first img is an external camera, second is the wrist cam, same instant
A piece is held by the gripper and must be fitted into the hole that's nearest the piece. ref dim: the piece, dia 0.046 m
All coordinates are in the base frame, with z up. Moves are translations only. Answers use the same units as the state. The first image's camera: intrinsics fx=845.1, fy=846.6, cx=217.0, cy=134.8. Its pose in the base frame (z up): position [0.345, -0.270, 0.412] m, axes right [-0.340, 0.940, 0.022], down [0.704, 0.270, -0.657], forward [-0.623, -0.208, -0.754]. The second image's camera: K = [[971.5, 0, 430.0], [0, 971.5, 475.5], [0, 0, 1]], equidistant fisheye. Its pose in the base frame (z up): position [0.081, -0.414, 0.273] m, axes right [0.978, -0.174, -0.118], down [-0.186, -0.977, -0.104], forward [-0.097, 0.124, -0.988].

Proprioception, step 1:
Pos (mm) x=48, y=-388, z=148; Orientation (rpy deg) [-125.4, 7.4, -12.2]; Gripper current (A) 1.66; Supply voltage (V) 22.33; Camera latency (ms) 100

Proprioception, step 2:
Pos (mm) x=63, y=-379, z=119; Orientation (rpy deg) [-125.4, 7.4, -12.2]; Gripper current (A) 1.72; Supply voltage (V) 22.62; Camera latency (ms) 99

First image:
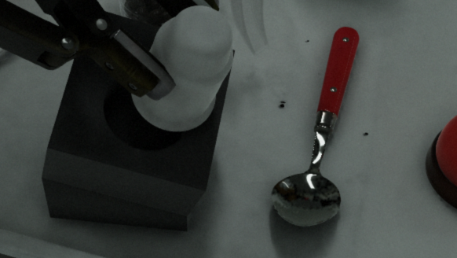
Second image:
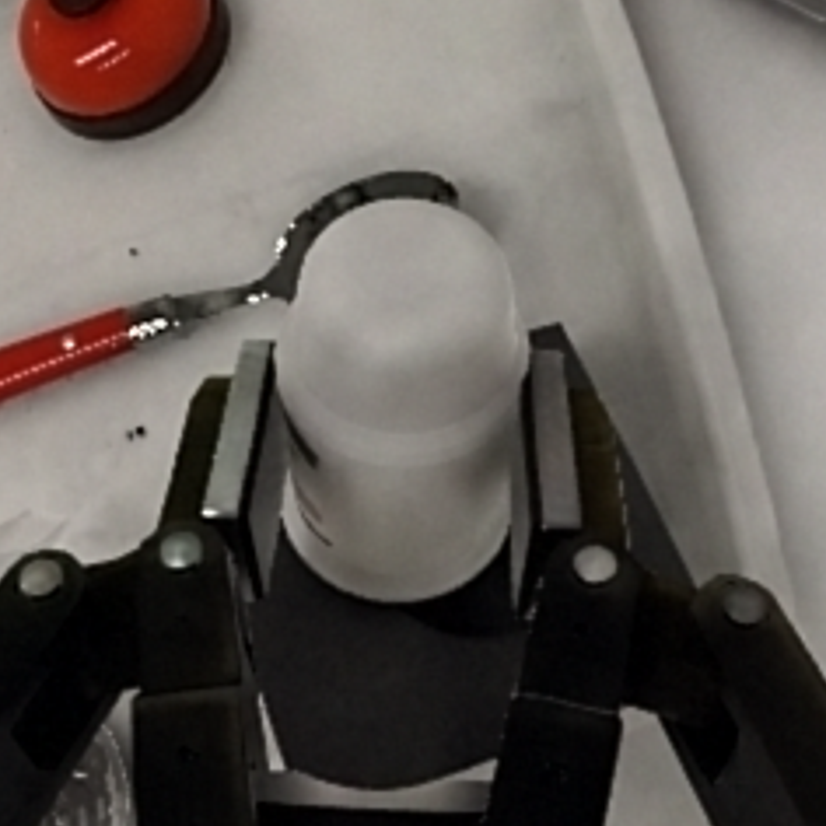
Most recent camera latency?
99 ms

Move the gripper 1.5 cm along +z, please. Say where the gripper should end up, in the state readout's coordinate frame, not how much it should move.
x=63, y=-379, z=134

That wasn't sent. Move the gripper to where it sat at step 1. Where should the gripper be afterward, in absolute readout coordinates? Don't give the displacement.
x=48, y=-388, z=148
